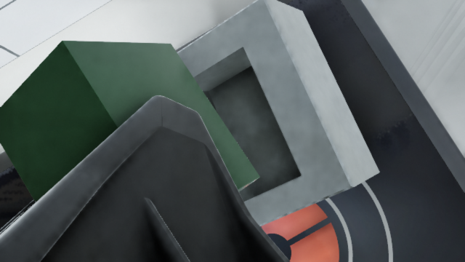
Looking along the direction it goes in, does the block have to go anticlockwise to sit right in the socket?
No
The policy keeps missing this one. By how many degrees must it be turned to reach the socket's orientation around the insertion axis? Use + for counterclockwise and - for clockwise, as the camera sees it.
-9°
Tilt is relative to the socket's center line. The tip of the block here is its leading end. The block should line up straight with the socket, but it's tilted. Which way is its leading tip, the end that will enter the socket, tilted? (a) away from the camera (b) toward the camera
a
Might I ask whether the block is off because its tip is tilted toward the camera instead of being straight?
No
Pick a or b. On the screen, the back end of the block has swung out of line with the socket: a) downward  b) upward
a
